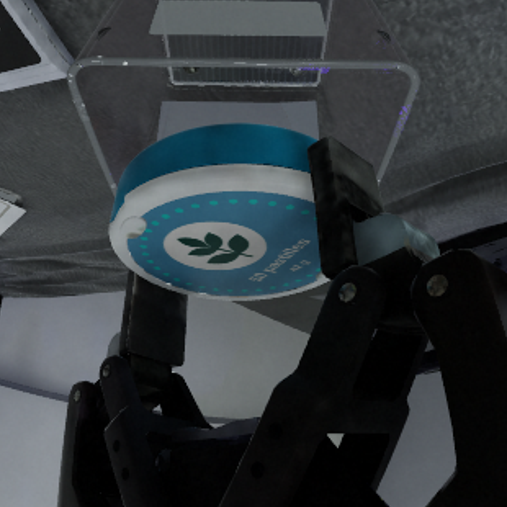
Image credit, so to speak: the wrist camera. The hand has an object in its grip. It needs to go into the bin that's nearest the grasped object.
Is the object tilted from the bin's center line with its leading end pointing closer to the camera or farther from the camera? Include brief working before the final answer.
Leading end at (239, 198)
20 mm back along its center line: (239, 253)
If it were straight, that would be at (238, 255)
The difference has a component of 2.4 px closer to the camera
At about 1.24 px/mm, that's 2.4 / 1.24 = 1.9 mm
Its rear end leans asin(1.9 / 20) = 5° that way, so its leading end points farther from the camera
Answer: Farther
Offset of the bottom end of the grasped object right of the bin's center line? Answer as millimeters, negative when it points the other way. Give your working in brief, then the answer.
Leading end at (239, 198), bin at (242, 168)
Gap along the axis ≈ 12.1 mm
Pushed straight in, it lands at (239, 167)
Its miss has a component of 3.1 px left
Scale that way ≈ 2.97 px/mm
Offset = 3.1 / 2.97 = 1.0 mm
Answer: -1.0
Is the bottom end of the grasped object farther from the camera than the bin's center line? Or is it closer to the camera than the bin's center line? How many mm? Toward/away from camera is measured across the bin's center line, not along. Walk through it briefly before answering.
Leading end at (239, 198), bin at (242, 168)
Gap along the axis ≈ 12.1 mm
Pushed straight in, it lands at (239, 167)
Its miss has a component of 0.7 px closer to the camera
Scale that way ≈ 1.59 px/mm
Offset = 0.7 / 1.59 = 0.4 mm
Answer: Closer, 0.4 mm
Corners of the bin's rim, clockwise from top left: (66, 65), (419, 69), (356, 227), (130, 224)
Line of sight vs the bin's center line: 57°
